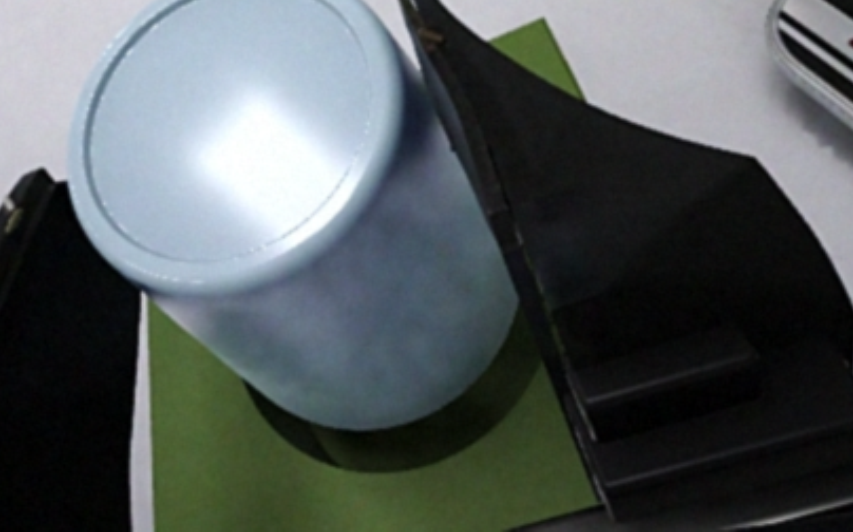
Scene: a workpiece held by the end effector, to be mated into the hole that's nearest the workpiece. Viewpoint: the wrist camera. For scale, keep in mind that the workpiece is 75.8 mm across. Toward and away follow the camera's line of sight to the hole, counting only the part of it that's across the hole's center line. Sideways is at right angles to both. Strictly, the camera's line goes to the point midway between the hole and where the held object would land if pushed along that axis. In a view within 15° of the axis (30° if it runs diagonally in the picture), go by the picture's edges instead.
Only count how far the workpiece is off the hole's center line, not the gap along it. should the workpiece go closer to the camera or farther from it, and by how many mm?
closer to the camera, 5.7 mm
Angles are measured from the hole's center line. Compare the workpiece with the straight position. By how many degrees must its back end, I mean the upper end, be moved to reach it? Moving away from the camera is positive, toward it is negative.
+11°
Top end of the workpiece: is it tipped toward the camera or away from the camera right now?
toward
